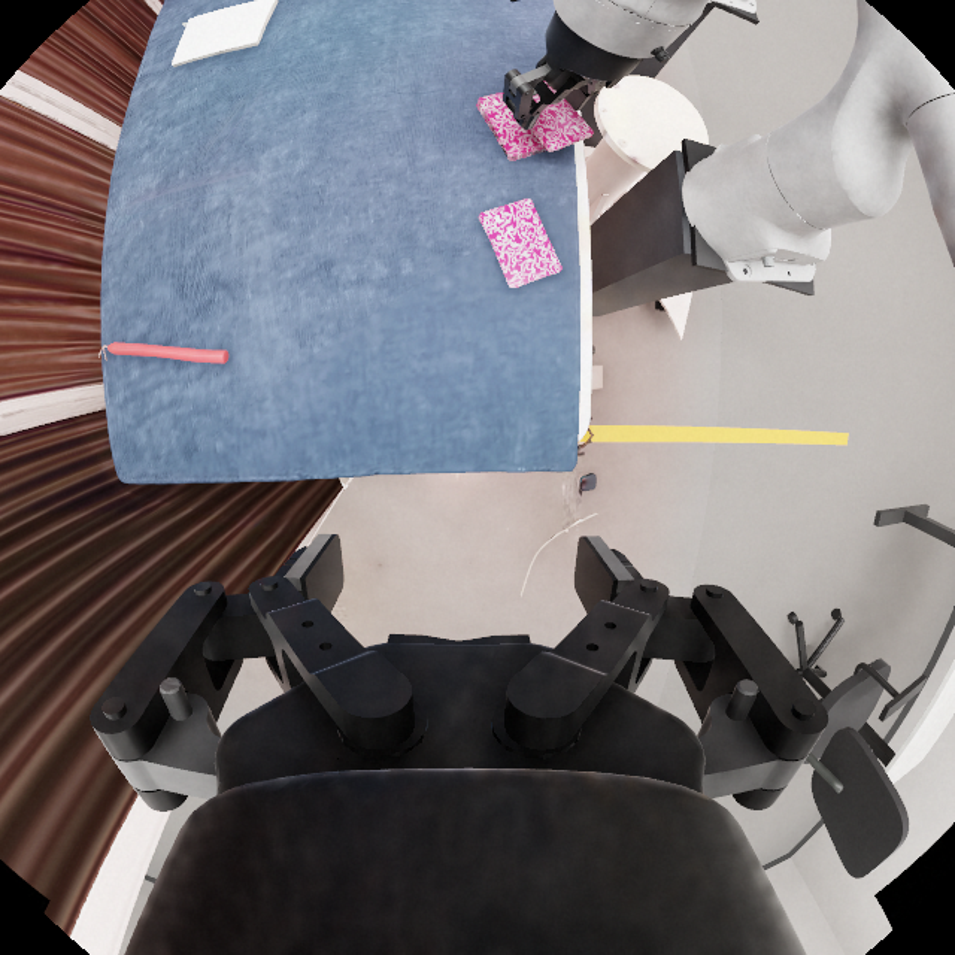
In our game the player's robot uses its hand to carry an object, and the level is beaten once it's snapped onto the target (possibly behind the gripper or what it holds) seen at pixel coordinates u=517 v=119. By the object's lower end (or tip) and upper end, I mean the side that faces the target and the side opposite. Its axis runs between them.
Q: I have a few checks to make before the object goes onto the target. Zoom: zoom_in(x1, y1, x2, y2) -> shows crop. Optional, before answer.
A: zoom_in(410, 0, 620, 210)
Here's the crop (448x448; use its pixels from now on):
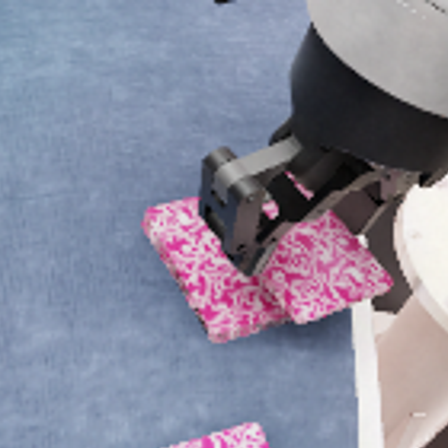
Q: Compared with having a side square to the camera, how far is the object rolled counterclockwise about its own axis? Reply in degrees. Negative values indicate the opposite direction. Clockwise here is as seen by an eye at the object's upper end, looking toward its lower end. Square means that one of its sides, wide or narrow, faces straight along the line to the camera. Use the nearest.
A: -35
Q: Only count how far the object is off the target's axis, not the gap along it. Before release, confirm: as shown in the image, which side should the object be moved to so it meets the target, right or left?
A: Left
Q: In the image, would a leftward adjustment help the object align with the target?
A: Yes
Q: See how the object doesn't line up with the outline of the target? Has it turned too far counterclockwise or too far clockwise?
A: counterclockwise
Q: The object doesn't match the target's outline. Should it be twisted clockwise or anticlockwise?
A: clockwise
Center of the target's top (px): (230, 255)
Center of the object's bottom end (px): (293, 243)
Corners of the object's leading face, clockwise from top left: (192, 203), (288, 169), (392, 289), (299, 327)
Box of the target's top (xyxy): [142, 184, 319, 335]
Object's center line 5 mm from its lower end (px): (296, 238)
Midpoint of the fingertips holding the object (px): (295, 238)
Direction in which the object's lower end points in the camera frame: [-0.10, -0.23, 0.97]
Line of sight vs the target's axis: 34°
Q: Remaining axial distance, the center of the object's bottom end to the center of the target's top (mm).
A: Hard to tell at this size: roughly 0 to 36 mm. A closer look would help.
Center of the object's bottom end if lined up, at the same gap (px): (237, 232)
